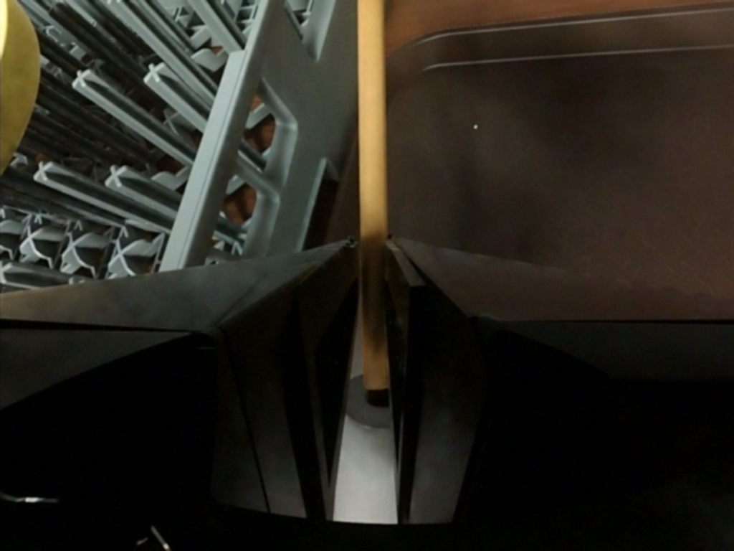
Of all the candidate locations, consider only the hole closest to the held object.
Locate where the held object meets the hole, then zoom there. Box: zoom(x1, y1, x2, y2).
zoom(250, 280, 500, 530)
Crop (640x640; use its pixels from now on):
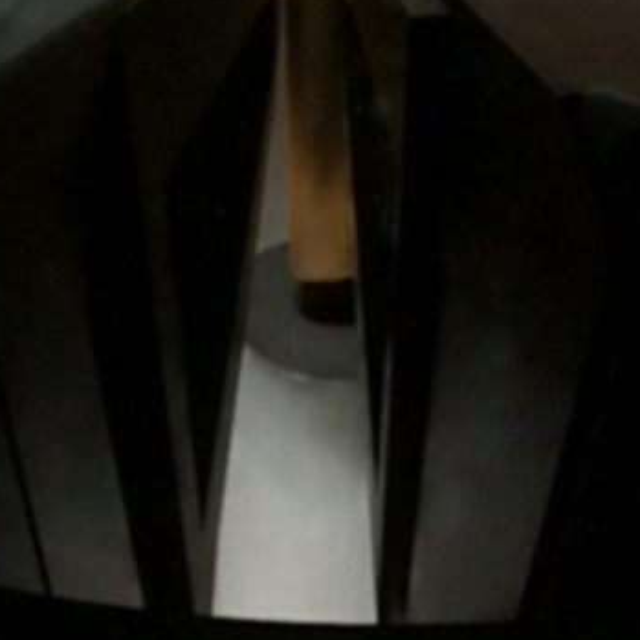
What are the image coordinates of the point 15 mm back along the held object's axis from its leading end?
[320, 137]
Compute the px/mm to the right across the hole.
8.1
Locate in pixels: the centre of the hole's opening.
[335, 299]
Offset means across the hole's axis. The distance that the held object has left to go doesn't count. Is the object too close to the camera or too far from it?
Too close
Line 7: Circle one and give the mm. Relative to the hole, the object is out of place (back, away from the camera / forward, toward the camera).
Forward, toward the camera, 9.1 mm
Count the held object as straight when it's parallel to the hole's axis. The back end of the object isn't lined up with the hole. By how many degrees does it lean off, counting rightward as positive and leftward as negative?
-4°
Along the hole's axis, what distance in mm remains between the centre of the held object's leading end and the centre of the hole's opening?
10.2 mm
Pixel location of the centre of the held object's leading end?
[321, 273]
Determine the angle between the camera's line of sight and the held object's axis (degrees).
73
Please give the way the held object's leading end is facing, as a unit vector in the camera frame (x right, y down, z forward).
[0.01, 1.00, -0.03]
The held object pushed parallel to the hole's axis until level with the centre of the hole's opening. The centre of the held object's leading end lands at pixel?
[317, 350]
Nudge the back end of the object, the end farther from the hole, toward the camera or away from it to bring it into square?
Toward the camera
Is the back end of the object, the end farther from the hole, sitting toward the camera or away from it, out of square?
Away from it
